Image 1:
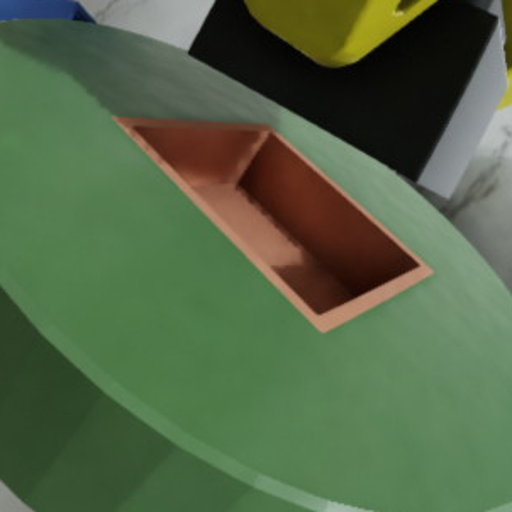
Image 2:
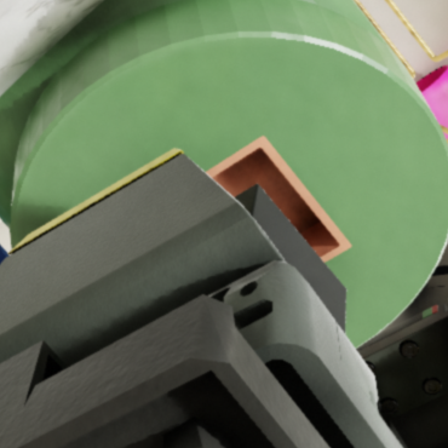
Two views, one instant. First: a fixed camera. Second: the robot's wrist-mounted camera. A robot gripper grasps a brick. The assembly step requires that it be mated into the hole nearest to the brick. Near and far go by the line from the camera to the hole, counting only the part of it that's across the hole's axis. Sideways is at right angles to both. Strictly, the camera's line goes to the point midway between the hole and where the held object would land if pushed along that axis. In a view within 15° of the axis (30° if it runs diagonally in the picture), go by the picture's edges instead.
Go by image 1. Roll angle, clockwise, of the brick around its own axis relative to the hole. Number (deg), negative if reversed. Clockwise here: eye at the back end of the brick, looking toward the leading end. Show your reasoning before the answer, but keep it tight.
Across its leading end, its midline runs from (239, 81) to (435, 193)
Matched to the hole, that would run from (242, 83) to (433, 192)
So it's rolled about 4° anticlockwise
Answer: -4
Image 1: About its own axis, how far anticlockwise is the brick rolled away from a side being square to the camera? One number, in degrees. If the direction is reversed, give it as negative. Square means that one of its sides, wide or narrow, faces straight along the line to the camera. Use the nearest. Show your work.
Across its leading end, its midline runs from (239, 81) to (435, 193)
Square to the camera, that would run from (228, 76) to (434, 193)
So it's rolled about 19° clockwise
Answer: -19
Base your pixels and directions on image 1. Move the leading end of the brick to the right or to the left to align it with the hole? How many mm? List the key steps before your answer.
Leading end at (332, 133), hole at (289, 202)
Gap along the axis ≈ 11.2 mm
Pushed straight in, it lands at (287, 200)
Its miss has a component of 2.8 px to the left
Scale that way ≈ 7.31 px/mm
Offset = 2.8 / 7.31 = 0.4 mm
Answer: Right, 0.4 mm
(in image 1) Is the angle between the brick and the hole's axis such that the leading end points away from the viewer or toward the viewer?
Toward
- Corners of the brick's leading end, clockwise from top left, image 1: (185, 53), (278, 103), (448, 200), (415, 183)
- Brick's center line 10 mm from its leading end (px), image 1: (368, 66)
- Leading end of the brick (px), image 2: (243, 271)
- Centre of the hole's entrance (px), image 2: (237, 237)
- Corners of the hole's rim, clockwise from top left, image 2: (129, 229), (260, 146), (340, 245), (217, 317)
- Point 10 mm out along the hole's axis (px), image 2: (244, 266)
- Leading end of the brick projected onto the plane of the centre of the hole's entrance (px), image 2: (235, 238)
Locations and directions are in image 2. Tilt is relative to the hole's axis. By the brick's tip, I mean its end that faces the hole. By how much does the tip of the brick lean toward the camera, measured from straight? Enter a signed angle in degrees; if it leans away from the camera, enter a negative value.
-7°
